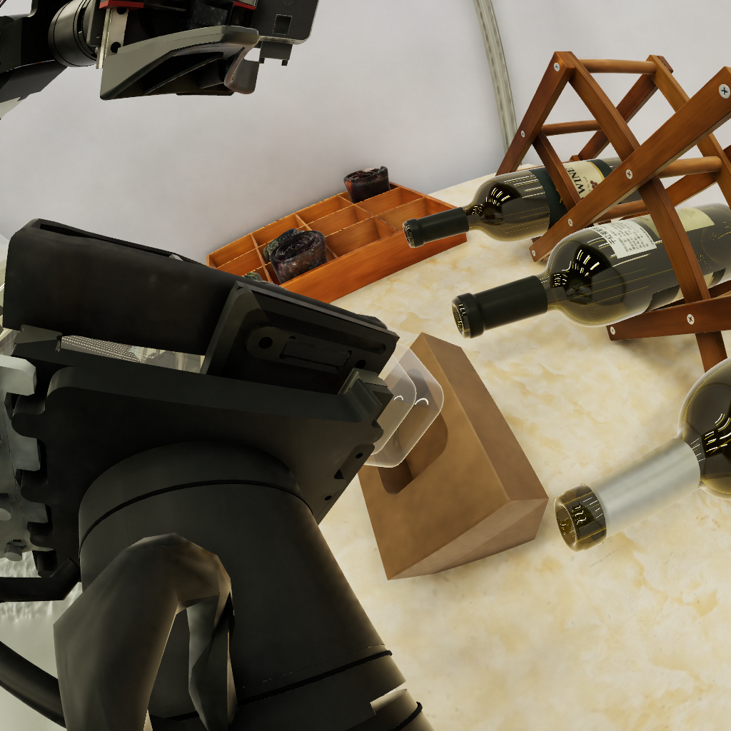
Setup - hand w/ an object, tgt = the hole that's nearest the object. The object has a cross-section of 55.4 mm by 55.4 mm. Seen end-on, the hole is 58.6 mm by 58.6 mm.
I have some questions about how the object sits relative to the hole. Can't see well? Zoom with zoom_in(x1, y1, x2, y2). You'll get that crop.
zoom_in(250, 210, 540, 500)
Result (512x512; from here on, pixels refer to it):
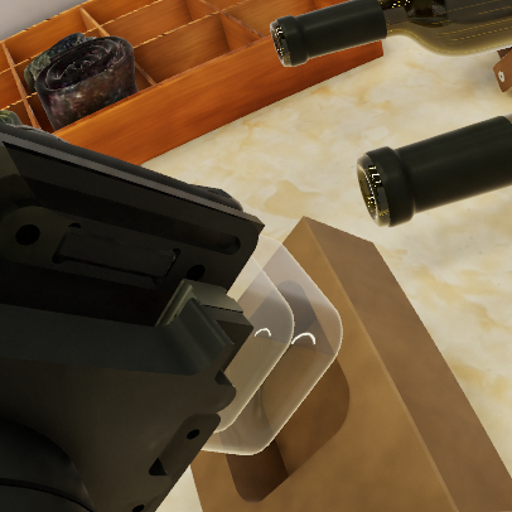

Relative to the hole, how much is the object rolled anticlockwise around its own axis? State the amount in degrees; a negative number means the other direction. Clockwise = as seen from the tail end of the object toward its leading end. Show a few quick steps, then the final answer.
Across its leading end, its midline runs from (225, 406) to (313, 280)
Matched to the hole, that would run from (221, 396) to (319, 290)
So it's rolled about 10° anticlockwise
Answer: +10

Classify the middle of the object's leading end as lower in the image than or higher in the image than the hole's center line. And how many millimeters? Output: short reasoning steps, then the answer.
Leading end at (267, 346), hole at (269, 391)
Gap along the axis ≈ 5.3 mm
Pushed straight in, it lands at (280, 349)
Its miss has a component of 43.4 px toward the top of the picture
Scale that way ≈ 3.12 px/mm
Offset = 43.4 / 3.12 = 13.9 mm
Answer: 13.9 mm higher

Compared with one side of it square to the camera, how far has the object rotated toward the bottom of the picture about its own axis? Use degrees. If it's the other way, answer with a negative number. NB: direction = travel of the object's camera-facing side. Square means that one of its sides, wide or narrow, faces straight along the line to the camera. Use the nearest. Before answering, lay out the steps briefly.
Across its leading end, its midline runs from (225, 406) to (313, 280)
Square to the camera, that would run from (247, 426) to (287, 266)
So it's rolled about 31° toward the bottom of the picture
Answer: +31

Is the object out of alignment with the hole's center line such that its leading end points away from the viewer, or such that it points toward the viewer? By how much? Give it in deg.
3 degrees away

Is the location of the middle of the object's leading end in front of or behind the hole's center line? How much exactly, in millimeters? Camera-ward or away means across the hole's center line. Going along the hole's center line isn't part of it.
1.6 mm in front

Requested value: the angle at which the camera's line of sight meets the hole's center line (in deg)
52

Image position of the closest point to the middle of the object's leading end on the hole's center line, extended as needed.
(256, 389)
